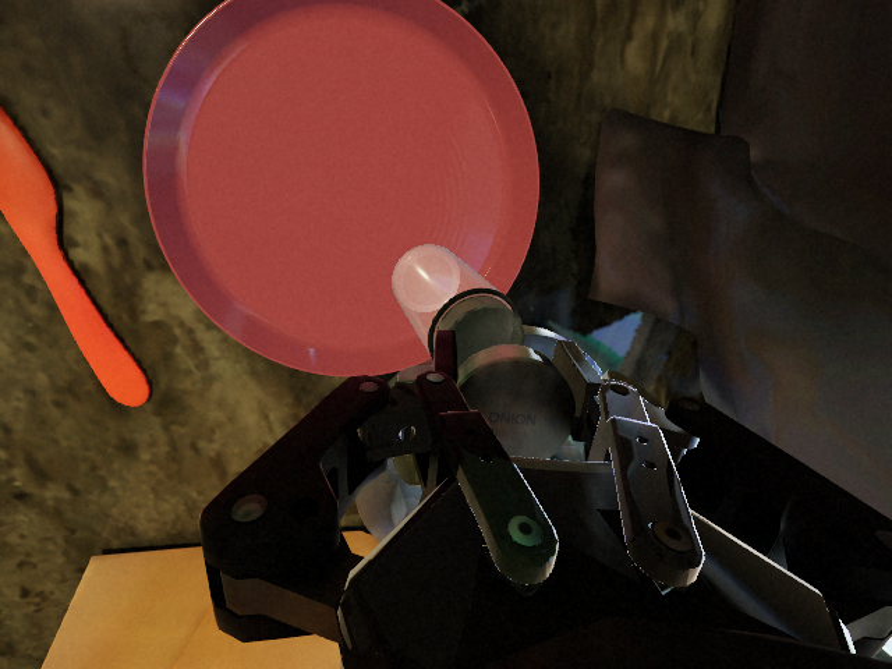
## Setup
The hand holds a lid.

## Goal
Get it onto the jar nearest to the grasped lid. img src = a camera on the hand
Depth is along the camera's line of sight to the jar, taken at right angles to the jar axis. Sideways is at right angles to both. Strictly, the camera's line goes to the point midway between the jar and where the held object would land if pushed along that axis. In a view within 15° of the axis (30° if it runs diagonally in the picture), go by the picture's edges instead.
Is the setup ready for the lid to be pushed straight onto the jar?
Not yet. Swing the lid's tail end 8 deg to the right and 16 deg further from the camera, pivoting on its leading end. Shift the lid 7.2 mm to the right and 3.5 mm nearer to the camera. Then guide it straight on.
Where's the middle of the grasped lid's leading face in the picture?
[505, 400]
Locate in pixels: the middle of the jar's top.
[484, 345]
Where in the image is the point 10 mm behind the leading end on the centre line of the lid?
[510, 414]
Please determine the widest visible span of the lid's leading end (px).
120
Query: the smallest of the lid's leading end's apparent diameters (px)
106
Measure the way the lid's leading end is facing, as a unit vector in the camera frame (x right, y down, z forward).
[-0.03, -0.31, 0.95]
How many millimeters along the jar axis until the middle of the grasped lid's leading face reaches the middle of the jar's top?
29.6 mm
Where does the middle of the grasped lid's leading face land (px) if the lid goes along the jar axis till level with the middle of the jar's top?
[475, 361]
